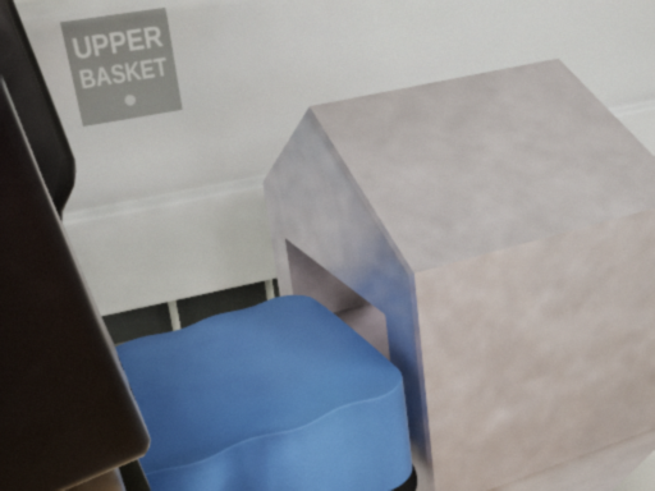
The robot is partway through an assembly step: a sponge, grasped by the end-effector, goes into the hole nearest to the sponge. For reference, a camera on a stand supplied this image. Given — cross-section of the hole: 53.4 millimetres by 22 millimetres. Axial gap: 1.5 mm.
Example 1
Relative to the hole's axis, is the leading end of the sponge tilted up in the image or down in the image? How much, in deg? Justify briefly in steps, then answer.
Leading end at [361, 377]
30 mm back along its center line: [213, 428]
If it were straight, that would be at [211, 423]
The difference has a component of 5.4 px down in the image
At about 5.56 px/mm, that's 5.4 / 5.56 = 1.0 mm
Its back end leans asin(1.0 / 30) = 2° that way, so its leading end points up in the image
So: up, 2°
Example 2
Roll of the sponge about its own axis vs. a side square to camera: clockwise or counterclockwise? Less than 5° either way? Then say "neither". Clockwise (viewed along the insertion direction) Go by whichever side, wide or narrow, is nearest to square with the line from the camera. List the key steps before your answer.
Across its leading end, its midline runs from [353, 327] to [369, 425]
Square to the camera, that would run from [343, 325] to [379, 431]
So it's rolled about 30° clockwise
So: clockwise
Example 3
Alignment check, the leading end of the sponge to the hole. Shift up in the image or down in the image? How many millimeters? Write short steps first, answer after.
Leading end at [361, 377], hole at [334, 320]
Gap along the axis ≈ 1.5 mm
Pushed straight in, it lands at [368, 375]
Its miss has a component of 62.3 px down in the image
Scale that way ≈ 5.03 px/mm
Offset = 62.3 / 5.03 = 12.4 mm
So: up, 12.4 mm
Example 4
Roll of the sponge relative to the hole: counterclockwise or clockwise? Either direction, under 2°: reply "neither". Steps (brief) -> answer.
Across its leading end, its midline runs from [353, 327] to [369, 425]
Matched to the hole, that would run from [353, 328] to [368, 425]
So it's rolled about 0°
So: neither
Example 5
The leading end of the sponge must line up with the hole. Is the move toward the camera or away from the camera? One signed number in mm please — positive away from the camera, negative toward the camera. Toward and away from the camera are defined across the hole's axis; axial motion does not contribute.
10.8
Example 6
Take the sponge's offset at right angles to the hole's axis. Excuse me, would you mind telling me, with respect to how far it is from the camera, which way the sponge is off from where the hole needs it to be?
Too near the camera
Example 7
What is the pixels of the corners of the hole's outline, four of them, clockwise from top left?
[284, 237], [385, 313], [397, 423], [297, 324]
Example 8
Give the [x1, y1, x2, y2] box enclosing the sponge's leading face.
[309, 291, 425, 482]
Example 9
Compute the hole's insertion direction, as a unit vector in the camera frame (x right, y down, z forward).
[0.92, -0.23, 0.32]
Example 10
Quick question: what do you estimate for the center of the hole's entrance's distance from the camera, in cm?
18.0 cm
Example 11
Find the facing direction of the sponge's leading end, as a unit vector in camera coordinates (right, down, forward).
[0.91, -0.26, 0.32]
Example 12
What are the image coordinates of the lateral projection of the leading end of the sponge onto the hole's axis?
[327, 322]
